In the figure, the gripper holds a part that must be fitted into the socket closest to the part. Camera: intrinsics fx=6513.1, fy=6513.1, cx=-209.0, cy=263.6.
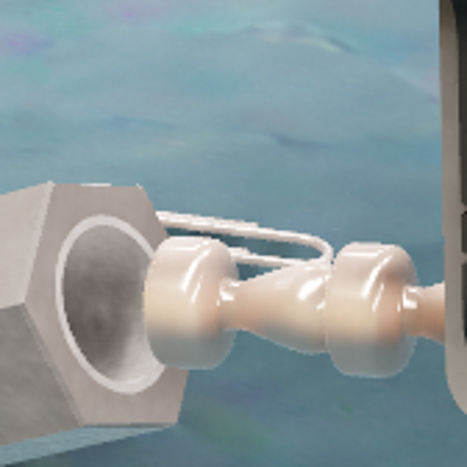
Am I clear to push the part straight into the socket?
No. Swing the part's rear end 14.9° toward the top of the picture and 15.9° to the near side, pivoting on its leading end. Then slide it straight in.
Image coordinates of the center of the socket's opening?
(115, 304)
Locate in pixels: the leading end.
(165, 302)
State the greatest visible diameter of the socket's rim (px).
162 px
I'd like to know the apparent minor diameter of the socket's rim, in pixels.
101 px
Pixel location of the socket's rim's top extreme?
(96, 225)
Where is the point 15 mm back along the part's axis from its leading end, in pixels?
(333, 308)
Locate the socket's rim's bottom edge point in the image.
(134, 382)
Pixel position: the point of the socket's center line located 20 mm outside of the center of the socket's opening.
(298, 259)
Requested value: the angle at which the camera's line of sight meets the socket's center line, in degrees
51.0°
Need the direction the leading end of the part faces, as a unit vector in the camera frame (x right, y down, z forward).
[-0.90, -0.03, 0.43]
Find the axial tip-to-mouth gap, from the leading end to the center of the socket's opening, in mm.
5.9 mm
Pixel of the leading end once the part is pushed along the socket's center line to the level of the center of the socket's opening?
(112, 315)
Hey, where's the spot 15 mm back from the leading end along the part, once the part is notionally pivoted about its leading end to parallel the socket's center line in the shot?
(303, 268)
